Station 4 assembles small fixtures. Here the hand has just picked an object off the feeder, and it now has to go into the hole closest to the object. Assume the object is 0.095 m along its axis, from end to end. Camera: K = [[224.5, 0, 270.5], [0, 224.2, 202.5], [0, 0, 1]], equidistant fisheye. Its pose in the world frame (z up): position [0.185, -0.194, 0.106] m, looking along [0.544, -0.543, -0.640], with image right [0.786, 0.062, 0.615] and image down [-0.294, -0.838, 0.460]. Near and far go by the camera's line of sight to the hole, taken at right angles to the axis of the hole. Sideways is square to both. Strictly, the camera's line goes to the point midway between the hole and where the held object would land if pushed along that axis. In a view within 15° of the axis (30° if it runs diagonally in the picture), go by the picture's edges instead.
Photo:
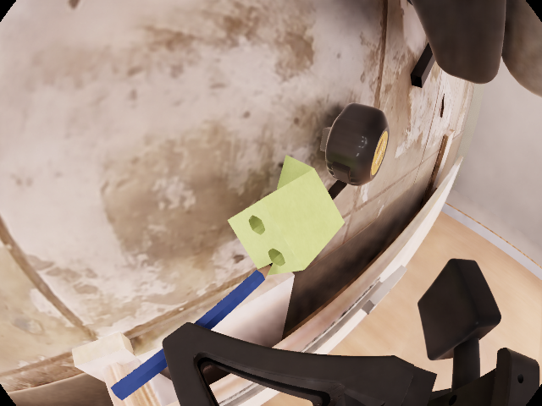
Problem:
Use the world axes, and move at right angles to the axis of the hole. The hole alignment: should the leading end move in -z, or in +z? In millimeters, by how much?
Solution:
0 mm
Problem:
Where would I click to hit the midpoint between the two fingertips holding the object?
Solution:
(177, 335)
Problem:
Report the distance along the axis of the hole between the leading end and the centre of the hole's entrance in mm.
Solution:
2 mm
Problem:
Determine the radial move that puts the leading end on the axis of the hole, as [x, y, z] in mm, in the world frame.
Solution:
[0.1, 2.8, 0.4]
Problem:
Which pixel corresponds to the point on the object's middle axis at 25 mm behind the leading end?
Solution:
(239, 293)
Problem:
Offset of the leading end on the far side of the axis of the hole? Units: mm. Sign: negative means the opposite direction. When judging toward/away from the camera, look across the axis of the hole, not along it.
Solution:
3
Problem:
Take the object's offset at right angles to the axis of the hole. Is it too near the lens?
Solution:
No
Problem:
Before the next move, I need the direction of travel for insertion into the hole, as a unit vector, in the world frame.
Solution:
[0.97, 0.00, -0.23]
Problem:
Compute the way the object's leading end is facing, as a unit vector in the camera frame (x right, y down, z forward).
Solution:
[0.60, -0.41, 0.68]
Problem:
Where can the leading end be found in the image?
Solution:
(272, 262)
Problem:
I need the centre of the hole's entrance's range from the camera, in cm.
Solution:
11.4 cm
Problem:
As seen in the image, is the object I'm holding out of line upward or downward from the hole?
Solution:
downward
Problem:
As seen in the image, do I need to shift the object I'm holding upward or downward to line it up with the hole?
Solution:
upward
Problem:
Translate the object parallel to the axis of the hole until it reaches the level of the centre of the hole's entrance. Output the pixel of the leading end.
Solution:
(275, 260)
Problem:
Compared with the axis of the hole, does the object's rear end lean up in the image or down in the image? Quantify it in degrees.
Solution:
2° down
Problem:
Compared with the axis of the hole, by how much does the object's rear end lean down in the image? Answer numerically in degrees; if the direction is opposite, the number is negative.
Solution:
2
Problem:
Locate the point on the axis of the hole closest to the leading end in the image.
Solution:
(274, 259)
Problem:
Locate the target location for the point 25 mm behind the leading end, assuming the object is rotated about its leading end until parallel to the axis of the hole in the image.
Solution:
(238, 292)
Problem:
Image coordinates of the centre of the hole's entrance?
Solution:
(276, 257)
